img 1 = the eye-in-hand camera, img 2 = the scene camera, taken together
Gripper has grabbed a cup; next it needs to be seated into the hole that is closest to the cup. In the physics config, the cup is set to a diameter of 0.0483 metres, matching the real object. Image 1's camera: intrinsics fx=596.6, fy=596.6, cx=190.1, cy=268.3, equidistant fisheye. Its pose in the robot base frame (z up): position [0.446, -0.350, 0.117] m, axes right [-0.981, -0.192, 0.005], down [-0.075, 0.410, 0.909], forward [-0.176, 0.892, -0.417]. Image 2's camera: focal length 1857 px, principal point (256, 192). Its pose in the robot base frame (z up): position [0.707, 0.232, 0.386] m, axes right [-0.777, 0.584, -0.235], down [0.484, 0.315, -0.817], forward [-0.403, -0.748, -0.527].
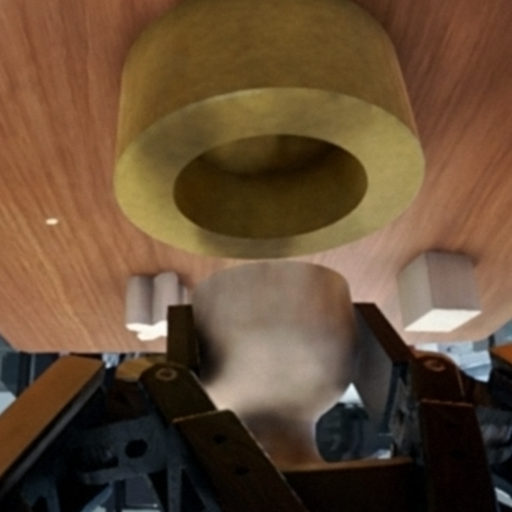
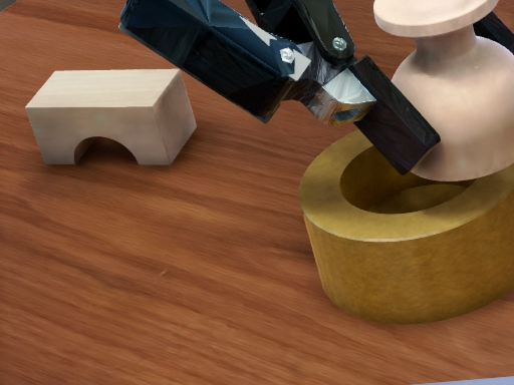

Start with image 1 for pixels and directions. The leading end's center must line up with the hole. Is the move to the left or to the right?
Right
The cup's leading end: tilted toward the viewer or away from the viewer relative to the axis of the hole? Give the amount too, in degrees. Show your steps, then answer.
Leading end at (270, 295)
30 mm back along its center line: (276, 397)
If it were straight, that would be at (275, 397)
The difference has a component of 0.5 px toward the viewer
At about 0.76 px/mm, that's 0.5 / 0.76 = 0.7 mm
Its rear end leans asin(0.7 / 30) = 1° that way, so its leading end points away from the viewer
Final answer: Away, 1°
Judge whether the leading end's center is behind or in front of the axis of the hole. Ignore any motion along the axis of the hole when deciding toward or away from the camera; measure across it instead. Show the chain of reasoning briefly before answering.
Image 1: leading end at (270, 295), hole at (271, 193)
Image 2: leading end at (468, 143), hole at (410, 171)
Let g be the gap along the axis, d the offset away from image 1's camera, and s the offset to the right in image 1
s ≈ -2.2 mm
In image 1 it looks 29.1 mm out along the axis: 0.85 g + 0.52 d = 29.1
In image 2 it looks 4.7 mm out along the axis: 0.84 g - 0.32 d + 0.43 s = 4.7
Solving: g = 17.3 mm, d = 27.7 mm
Final answer: Behind
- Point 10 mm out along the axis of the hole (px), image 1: (273, 227)
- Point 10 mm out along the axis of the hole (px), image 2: (405, 147)
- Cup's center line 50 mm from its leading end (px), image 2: (439, 14)
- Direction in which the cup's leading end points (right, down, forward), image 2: [0.25, 0.82, 0.51]
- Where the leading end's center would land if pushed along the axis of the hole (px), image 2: (477, 185)
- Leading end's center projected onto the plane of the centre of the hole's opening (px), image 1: (266, 242)
